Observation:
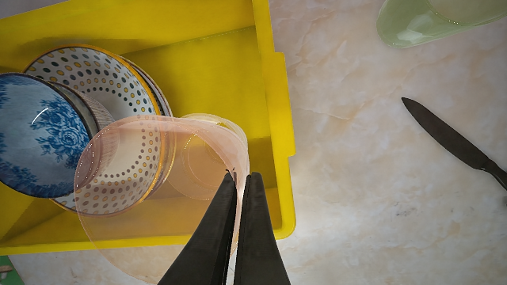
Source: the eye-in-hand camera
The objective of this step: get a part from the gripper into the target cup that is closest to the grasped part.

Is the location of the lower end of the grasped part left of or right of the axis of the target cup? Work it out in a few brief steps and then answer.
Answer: Leading end at (215, 159), target cup at (200, 158)
Gap along the axis ≈ 2.8 mm
Pushed straight in, it lands at (216, 158)
Its miss has a component of 16.1 px right
Scale that way ≈ 1.03 px/mm
Offset = 16.1 / 1.03 = 15.6 mm
Answer: Right
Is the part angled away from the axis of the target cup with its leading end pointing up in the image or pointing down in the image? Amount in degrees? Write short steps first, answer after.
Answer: Leading end at (215, 159)
50 mm back along its center line: (192, 177)
If it were straight, that would be at (191, 176)
The difference has a component of 0.8 px down in the image
At about 1.45 px/mm, that's 0.8 / 1.45 = 0.6 mm
Its back end leans asin(0.6 / 50) = 1° that way, so its leading end points up in the image
Answer: Up, 1°
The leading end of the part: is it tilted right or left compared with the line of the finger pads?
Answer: Right
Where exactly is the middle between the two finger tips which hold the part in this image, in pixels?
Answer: (240, 182)
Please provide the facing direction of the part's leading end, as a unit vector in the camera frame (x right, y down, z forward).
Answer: [0.12, -0.16, 0.98]
